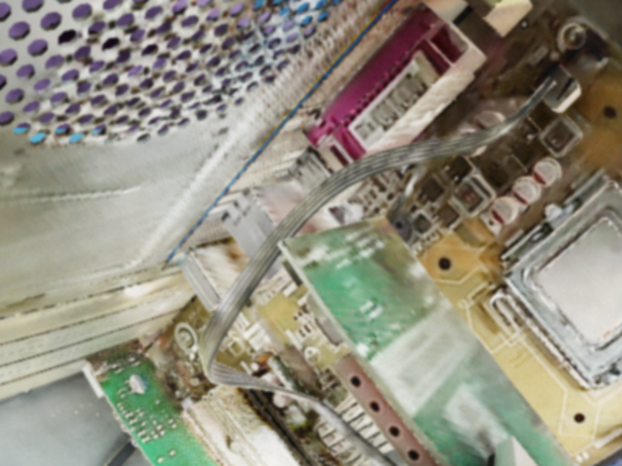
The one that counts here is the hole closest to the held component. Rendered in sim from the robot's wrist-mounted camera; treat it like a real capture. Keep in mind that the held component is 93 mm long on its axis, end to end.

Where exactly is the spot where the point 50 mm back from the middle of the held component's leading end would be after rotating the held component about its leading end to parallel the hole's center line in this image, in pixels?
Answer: (467, 402)
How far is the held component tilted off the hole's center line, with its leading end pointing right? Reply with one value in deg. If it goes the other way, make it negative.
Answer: 3
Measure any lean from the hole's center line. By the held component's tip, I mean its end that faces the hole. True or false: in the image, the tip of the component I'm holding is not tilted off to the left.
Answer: True
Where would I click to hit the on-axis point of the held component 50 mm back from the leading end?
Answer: (457, 410)
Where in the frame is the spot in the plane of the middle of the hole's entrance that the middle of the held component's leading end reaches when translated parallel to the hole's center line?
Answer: (193, 53)
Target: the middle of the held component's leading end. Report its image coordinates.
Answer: (328, 236)
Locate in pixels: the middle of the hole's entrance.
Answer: (123, 55)
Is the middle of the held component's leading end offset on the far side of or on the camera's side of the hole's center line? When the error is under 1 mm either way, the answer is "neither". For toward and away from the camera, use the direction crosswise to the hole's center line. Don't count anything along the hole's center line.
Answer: far side
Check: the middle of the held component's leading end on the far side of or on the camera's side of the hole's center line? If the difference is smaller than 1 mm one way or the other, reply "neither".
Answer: far side
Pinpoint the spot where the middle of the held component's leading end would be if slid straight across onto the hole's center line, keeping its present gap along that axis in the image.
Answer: (260, 267)
